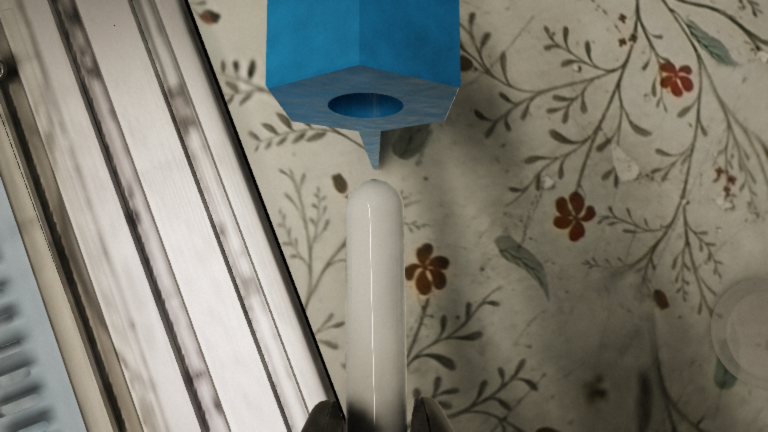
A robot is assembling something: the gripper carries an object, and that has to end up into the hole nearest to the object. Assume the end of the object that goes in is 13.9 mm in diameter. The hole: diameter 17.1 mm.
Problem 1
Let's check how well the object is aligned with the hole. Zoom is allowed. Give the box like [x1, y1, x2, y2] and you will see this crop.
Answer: [190, 32, 590, 432]
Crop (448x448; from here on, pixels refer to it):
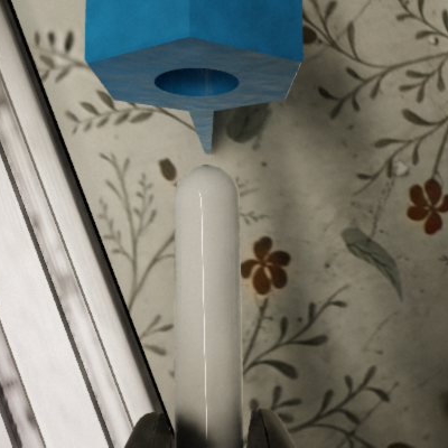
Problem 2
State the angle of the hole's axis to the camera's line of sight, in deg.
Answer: 71°
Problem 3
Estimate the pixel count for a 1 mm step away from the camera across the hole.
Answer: 1.6
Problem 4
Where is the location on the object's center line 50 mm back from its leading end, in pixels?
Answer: [208, 404]
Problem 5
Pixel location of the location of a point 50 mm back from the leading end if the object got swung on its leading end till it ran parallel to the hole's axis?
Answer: [206, 418]
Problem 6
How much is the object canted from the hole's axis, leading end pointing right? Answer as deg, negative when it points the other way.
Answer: 0
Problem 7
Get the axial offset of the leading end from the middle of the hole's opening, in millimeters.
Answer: 16 mm
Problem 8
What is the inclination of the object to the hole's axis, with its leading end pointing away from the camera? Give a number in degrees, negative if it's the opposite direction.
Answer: -8
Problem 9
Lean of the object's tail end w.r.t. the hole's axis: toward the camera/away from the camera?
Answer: Away
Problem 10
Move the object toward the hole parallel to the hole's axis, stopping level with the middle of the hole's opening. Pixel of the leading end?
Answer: [206, 86]
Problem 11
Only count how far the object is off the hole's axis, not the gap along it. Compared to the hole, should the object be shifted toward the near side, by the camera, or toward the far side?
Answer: Toward the near side, 2 mm.
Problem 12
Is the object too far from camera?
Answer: Yes
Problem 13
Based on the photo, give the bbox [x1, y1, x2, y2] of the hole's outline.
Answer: [154, 68, 239, 96]
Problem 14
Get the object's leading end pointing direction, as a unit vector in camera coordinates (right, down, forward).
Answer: [-0.01, -1.00, -0.05]
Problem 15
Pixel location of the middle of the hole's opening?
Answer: [196, 83]
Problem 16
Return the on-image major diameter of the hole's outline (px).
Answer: 85 px
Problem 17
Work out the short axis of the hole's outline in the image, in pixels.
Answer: 28 px
